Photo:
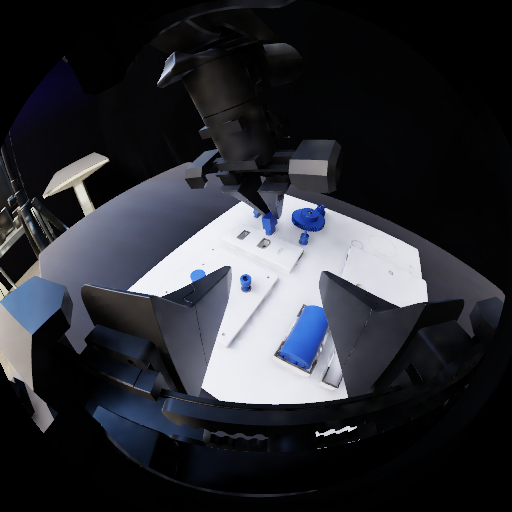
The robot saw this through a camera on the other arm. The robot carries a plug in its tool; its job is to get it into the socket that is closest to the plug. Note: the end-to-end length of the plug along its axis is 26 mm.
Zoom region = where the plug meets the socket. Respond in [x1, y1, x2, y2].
[210, 180, 310, 280]
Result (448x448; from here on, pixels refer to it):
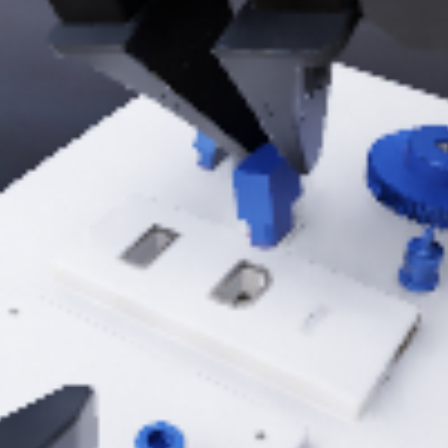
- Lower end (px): [274, 236]
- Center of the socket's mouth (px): [243, 285]
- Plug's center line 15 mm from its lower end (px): [269, 192]
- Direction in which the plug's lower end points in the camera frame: [0.14, 0.81, 0.58]
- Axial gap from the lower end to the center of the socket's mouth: 22.4 mm
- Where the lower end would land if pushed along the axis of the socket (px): [268, 290]
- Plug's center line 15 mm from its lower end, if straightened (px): [277, 196]
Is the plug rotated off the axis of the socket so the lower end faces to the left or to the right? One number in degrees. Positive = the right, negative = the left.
+10
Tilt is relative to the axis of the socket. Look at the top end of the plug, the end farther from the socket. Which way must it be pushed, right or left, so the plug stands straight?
Right
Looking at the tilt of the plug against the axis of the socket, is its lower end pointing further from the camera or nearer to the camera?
Nearer
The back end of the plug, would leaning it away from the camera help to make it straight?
No
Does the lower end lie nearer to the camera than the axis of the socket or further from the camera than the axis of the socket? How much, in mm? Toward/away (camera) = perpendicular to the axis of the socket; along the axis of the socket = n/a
Can't tell exactly from this view: somewhere between 6.0 mm nearer and 4.0 mm further. A closer look or another angle would help.
